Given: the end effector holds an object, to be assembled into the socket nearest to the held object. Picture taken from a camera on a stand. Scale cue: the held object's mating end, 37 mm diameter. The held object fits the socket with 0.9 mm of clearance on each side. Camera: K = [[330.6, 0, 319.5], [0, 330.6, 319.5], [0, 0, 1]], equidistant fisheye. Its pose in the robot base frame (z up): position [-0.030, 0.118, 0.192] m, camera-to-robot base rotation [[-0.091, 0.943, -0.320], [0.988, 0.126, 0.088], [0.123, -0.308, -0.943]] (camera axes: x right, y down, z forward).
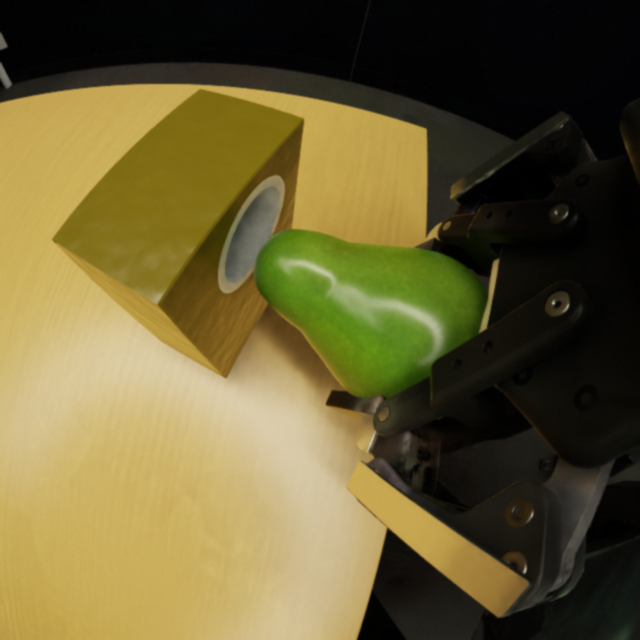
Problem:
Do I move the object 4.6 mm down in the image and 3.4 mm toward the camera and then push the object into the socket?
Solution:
Not yet. That move goes the wrong way. Tilt the object's back end 3 deg up in the image and 6 deg toward the camera, pivoting on its leading end. Shift the object 4.6 mm up in the image and 3.4 mm toward the camera. Then push it straight in.
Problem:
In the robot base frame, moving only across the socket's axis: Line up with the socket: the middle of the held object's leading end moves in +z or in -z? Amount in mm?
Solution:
5.2 mm +z
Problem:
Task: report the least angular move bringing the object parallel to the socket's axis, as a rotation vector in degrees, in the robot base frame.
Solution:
[6, -2, 0]
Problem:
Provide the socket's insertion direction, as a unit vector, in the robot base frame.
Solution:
[-0.34, -0.94, 0.00]
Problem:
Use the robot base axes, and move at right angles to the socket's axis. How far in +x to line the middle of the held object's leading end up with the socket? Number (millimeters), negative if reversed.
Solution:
-2.4
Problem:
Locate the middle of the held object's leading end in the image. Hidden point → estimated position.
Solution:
(260, 252)
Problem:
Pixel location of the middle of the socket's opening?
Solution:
(253, 235)
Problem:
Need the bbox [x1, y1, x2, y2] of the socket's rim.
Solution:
[225, 186, 279, 283]
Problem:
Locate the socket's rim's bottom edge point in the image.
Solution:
(231, 283)
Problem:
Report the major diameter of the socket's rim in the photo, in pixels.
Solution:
105
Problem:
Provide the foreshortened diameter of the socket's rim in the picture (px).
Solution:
33
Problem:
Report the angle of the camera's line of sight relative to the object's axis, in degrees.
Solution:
80
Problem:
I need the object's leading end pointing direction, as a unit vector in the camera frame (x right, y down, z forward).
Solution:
[-0.88, -0.47, -0.08]
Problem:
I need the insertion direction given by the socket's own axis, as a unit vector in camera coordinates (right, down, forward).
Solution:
[-0.90, -0.44, 0.03]
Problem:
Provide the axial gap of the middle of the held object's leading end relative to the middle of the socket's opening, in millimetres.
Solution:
4.1
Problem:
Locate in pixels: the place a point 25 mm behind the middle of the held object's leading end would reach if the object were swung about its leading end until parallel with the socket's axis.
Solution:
(320, 280)
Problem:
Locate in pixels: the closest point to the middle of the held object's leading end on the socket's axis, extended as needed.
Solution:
(263, 239)
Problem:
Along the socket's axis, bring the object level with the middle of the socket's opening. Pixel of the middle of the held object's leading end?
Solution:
(251, 247)
